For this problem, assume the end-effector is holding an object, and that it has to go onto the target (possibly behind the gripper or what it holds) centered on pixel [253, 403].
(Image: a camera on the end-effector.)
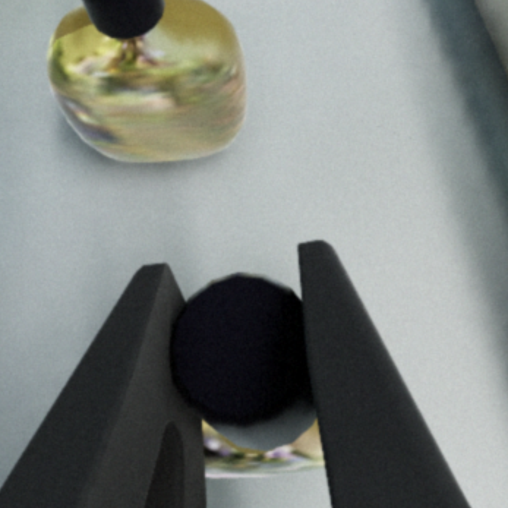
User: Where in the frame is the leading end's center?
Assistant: (261, 377)
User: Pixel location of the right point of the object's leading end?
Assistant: (327, 374)
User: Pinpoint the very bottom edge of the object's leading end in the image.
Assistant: (261, 452)
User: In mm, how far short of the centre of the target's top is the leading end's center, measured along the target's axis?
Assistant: Unclear when looking along the axis: roughly 5 to 16 mm. A side view would settle it.
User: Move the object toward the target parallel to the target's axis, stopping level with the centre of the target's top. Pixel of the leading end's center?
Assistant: (260, 378)
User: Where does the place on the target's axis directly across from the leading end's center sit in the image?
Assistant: (253, 405)
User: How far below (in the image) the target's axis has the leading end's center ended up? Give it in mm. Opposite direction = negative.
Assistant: -3.0
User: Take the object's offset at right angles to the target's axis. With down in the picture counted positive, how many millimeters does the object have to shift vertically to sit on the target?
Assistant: 3.0 mm
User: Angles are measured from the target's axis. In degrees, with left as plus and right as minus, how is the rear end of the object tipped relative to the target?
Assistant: +10°
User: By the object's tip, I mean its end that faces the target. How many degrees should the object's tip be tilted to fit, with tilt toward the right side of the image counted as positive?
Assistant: -10°
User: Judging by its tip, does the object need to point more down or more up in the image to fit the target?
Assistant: up
